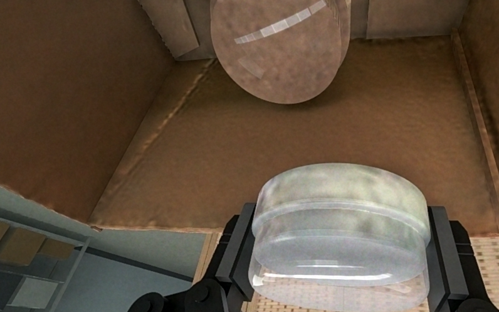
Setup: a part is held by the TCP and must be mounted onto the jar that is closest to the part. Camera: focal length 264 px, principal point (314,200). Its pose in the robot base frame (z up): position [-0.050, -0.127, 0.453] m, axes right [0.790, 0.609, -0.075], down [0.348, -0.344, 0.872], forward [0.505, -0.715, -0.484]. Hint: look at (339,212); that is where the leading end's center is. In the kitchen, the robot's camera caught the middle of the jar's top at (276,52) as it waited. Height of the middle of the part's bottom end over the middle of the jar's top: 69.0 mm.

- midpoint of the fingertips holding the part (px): (340,216)
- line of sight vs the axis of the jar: 34°
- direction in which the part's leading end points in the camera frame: [0.09, -0.87, 0.49]
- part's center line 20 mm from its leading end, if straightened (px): (337,257)
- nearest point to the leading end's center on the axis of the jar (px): (248,170)
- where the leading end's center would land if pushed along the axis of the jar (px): (342,103)
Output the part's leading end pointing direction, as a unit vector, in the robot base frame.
[0.02, 0.00, -1.00]
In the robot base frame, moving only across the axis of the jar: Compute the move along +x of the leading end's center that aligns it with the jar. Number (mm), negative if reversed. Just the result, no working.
-44.0
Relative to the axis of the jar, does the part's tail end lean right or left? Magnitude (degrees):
1° left
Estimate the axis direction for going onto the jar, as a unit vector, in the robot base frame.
[0.00, 0.00, -1.00]
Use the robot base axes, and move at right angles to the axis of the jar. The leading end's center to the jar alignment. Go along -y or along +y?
+y
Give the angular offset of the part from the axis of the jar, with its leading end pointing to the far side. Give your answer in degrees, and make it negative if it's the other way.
0
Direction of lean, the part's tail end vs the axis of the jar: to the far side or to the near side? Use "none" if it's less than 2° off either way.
none
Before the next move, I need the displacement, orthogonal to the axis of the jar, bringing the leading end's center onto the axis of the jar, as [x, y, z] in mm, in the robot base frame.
[-44.0, 1.3, 0.0]
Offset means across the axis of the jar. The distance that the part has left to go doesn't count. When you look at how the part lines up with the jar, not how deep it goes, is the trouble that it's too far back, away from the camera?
Yes
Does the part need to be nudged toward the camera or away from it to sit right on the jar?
Toward it
